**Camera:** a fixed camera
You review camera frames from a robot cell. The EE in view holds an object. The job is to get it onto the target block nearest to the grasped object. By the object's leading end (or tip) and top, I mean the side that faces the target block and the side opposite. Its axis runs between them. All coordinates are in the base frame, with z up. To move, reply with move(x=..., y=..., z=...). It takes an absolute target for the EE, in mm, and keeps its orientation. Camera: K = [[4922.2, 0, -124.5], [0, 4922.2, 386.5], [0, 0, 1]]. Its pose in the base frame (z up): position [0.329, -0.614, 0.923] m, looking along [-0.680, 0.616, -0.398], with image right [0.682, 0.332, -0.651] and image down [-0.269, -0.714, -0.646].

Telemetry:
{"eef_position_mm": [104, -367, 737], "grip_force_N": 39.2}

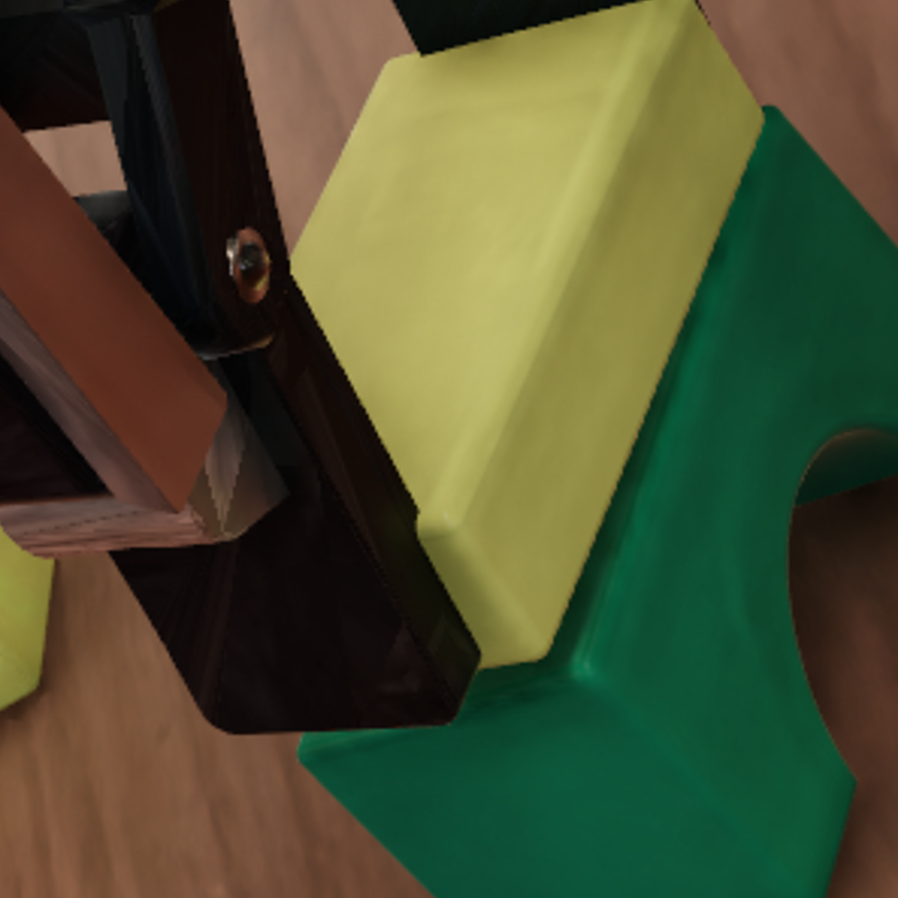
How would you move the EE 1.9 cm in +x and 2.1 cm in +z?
move(x=123, y=-367, z=758)

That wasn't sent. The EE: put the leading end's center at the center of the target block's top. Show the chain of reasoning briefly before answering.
Now at [104, -367, 737]
Move by [-1, 2, -4]
x: 104 - 1 = 103
y: -367 + 2 = -365
z: 737 - 4 = 733
So: move(x=103, y=-365, z=733)
